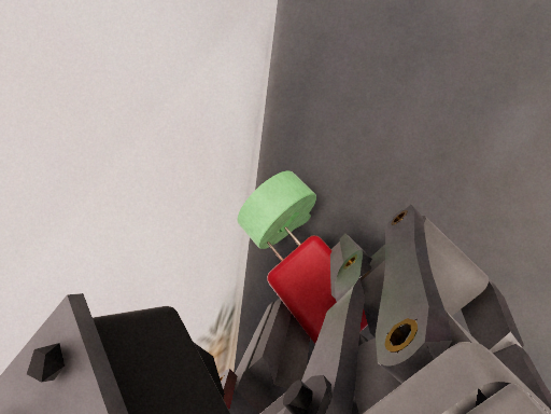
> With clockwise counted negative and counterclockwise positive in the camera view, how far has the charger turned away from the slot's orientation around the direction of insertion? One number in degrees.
-23°
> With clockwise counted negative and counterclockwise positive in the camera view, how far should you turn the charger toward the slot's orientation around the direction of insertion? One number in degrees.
+23°
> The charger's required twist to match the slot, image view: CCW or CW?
CCW
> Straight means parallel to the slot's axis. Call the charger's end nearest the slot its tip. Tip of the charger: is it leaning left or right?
Right.
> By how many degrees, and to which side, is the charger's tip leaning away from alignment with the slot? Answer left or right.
2 degrees, right
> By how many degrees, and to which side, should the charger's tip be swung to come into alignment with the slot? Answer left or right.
2 degrees, left
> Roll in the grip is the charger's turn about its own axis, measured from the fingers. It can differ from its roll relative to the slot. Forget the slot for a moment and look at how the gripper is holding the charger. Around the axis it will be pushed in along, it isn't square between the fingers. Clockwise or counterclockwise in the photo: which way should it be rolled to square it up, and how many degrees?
counterclockwise, 17 degrees
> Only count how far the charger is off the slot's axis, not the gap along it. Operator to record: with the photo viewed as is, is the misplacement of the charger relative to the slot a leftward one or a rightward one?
Leftward
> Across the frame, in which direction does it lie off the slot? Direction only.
left
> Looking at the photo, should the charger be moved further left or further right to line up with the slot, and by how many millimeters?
Further right, 9.9 mm
